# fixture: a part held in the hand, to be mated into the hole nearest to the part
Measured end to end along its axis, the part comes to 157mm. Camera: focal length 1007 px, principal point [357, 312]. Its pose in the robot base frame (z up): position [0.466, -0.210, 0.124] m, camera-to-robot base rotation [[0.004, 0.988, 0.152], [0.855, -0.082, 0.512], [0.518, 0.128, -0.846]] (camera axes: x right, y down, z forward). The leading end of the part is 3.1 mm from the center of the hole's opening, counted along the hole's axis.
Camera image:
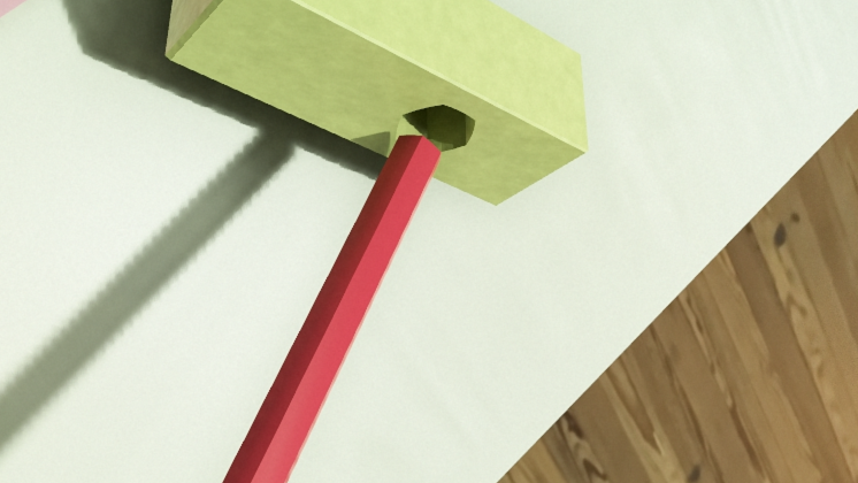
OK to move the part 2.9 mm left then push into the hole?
Not yet. That move goes the wrong way. Tilt the part's rear end 20 degrees right and 8 degrees away from the camera, pivoting on its leading end. Move the part 2.9 mm right. Then guide it straight in.
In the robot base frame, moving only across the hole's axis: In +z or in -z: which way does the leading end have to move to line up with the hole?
+z
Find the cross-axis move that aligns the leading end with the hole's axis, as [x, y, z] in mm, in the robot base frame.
[-1.0, 1.5, 2.8]
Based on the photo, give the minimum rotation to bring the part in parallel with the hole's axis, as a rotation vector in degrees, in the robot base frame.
[-11, -4, 18]
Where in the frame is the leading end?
[417, 152]
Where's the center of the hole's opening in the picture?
[435, 130]
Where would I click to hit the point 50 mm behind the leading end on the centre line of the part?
[294, 402]
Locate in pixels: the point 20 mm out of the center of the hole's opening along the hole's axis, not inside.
[435, 235]
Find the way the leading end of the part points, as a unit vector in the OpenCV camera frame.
[0.38, -0.79, 0.49]
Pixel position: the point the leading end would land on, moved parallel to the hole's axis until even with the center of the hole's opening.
[417, 136]
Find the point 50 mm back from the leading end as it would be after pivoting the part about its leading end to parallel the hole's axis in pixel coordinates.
[416, 440]
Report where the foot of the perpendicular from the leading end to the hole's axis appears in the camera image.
[435, 146]
